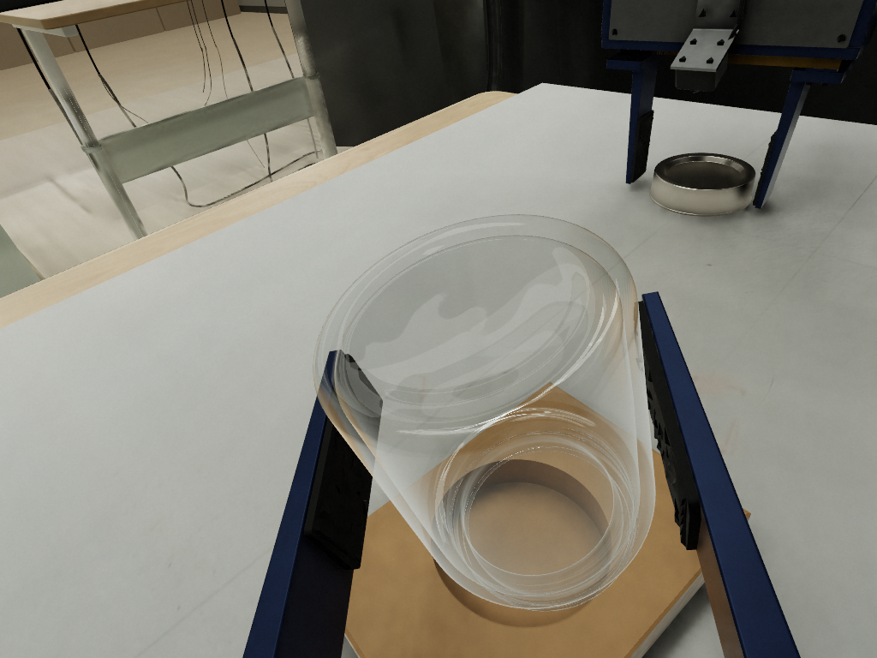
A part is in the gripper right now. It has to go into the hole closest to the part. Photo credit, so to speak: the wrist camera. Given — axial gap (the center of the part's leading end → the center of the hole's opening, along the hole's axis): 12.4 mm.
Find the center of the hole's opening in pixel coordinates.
(518, 532)

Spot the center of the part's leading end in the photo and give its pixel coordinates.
(543, 519)

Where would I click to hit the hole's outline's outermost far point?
(519, 459)

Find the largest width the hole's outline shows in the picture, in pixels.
182

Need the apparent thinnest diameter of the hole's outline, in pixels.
166

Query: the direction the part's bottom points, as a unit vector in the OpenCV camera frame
[0.31, 0.70, 0.64]

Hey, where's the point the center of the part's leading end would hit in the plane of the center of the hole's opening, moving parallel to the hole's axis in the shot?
(543, 537)

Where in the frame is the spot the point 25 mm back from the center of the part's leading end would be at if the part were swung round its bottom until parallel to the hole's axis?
(543, 476)

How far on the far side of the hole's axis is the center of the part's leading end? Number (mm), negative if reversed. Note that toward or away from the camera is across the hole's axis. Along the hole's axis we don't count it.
-1.6

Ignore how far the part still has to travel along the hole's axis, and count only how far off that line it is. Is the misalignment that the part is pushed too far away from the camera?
No

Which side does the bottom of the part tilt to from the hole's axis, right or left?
Right

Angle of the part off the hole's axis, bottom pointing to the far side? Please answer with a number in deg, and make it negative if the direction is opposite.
5

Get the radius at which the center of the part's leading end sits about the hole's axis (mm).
8.9
